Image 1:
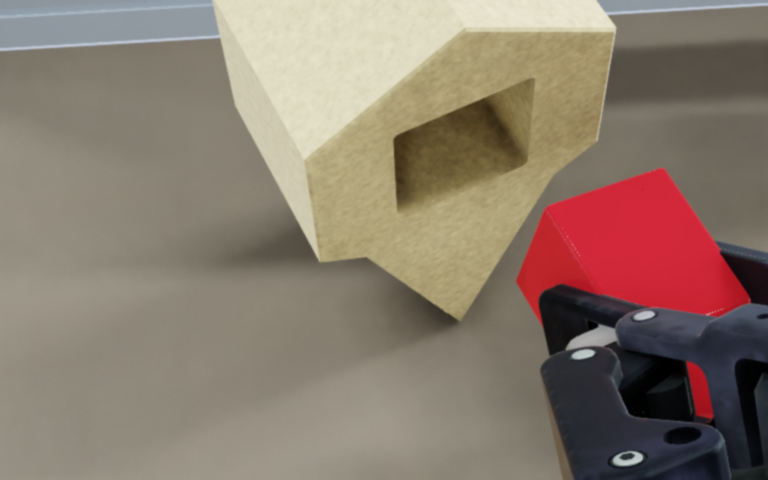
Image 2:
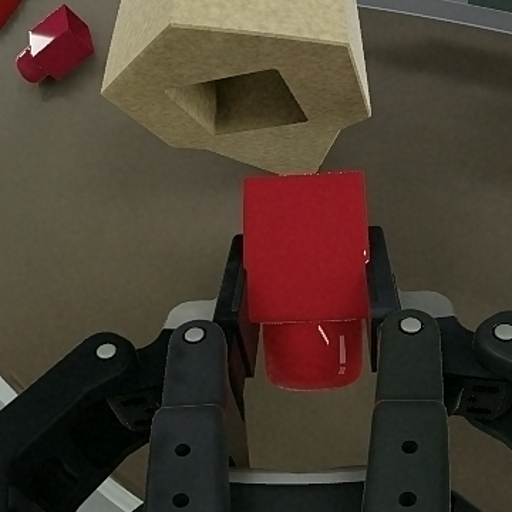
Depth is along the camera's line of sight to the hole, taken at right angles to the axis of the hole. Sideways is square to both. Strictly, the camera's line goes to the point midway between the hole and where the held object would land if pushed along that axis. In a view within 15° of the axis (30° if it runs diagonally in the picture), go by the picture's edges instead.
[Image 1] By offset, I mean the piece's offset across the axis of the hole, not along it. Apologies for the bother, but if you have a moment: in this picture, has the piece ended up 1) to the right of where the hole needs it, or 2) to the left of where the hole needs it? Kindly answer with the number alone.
1
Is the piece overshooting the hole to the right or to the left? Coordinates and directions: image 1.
right
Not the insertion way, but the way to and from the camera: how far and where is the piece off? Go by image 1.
14 mm too far from the camera
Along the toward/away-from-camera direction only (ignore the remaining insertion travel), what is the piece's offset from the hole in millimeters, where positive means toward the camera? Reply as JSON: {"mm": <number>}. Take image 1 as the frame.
{"mm": -14}
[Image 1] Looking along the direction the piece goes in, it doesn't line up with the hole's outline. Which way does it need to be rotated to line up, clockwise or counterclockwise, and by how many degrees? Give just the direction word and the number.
counterclockwise 10
